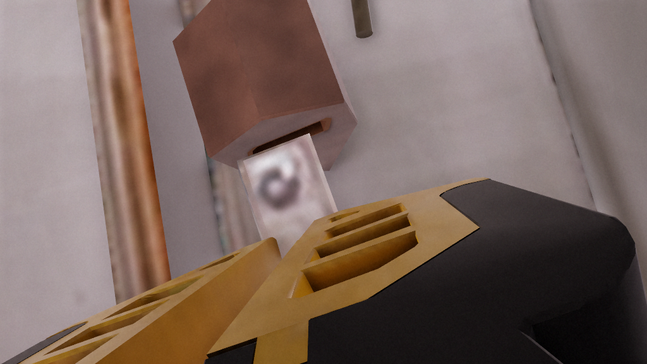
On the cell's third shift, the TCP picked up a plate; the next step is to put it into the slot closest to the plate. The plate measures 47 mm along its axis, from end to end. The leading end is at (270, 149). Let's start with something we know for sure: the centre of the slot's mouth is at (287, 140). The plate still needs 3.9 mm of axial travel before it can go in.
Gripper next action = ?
Swing the plate's back end 2.2° toward the viewer, pivoting on its leading end. Move the plate 3.8 mm to the right and 10.7 mm away from the viewer. Then guide it straight in.

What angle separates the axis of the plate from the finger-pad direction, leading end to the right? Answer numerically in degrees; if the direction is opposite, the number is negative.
-0.5
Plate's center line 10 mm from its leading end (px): (287, 197)
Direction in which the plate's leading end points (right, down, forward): [-0.34, -0.93, 0.16]
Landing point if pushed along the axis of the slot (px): (264, 130)
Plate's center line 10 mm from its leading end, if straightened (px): (287, 197)
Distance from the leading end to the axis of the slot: 11.4 mm
